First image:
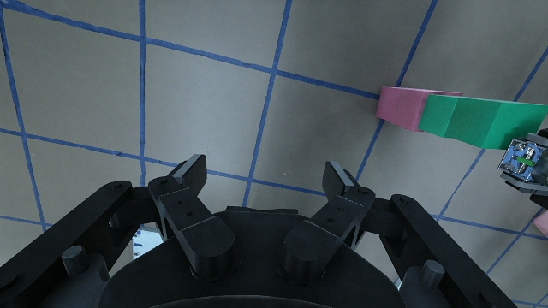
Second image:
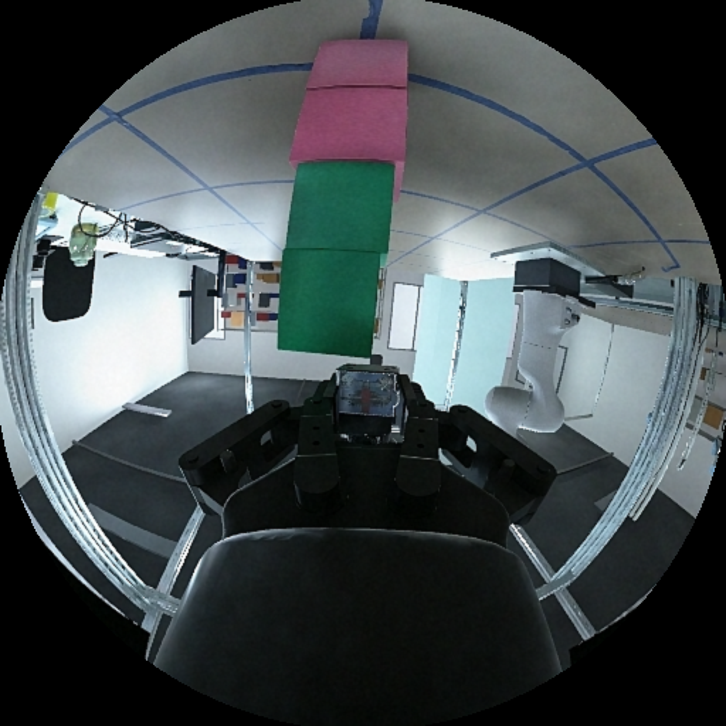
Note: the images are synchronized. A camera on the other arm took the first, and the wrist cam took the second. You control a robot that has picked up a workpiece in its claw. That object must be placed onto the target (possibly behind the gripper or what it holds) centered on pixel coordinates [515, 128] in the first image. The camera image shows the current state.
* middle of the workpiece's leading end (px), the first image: x=515, y=153
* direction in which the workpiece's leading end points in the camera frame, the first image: [-0.12, -0.42, 0.90]
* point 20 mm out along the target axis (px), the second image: x=329, y=378
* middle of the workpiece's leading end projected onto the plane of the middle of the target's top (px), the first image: x=504, y=149
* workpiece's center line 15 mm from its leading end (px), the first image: x=535, y=159
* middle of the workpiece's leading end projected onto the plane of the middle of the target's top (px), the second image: x=371, y=349
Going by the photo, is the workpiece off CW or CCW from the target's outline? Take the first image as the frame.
It's off 6° CCW.
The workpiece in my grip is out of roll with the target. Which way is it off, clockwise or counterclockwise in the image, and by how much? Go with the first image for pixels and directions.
Counterclockwise, by 6°.
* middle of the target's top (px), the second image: x=331, y=345
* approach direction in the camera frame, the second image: [0.09, -0.97, -0.24]
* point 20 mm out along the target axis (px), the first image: x=539, y=133
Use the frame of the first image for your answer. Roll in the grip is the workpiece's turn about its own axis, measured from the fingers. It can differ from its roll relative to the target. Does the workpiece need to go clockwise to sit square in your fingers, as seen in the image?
Yes
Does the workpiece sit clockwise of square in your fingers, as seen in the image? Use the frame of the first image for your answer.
No
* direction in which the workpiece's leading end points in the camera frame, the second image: [0.04, -0.99, -0.12]
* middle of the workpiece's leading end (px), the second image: x=369, y=367
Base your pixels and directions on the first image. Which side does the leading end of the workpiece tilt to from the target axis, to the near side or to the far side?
near side
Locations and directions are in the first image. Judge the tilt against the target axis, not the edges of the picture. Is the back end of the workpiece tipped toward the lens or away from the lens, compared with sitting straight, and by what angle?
Away from the lens, 7°
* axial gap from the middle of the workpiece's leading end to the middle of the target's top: 10.6 mm
